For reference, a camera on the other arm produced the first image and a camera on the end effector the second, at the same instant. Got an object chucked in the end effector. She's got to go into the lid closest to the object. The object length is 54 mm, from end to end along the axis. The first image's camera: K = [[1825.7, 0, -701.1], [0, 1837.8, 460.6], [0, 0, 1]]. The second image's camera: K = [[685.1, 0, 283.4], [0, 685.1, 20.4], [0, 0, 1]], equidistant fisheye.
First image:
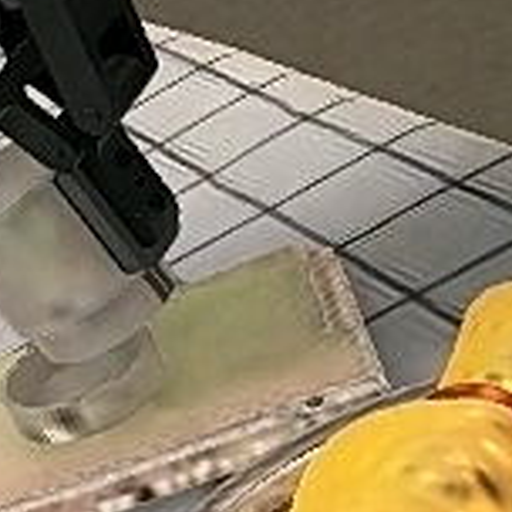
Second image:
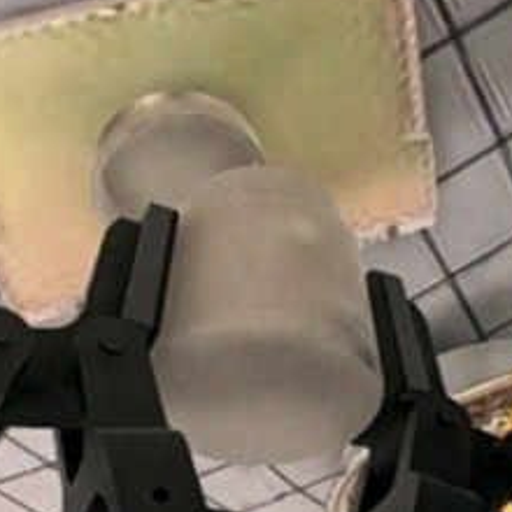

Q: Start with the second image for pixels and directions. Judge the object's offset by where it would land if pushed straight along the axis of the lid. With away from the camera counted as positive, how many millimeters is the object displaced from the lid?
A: 7.0 mm
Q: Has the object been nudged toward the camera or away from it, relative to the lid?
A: Away from it
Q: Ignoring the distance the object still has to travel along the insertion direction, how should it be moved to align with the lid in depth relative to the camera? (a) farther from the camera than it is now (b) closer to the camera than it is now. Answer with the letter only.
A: b
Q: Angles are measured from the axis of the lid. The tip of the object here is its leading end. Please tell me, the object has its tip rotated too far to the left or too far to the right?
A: Too far to the right.
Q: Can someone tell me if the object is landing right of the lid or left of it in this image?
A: It's landing right of it.
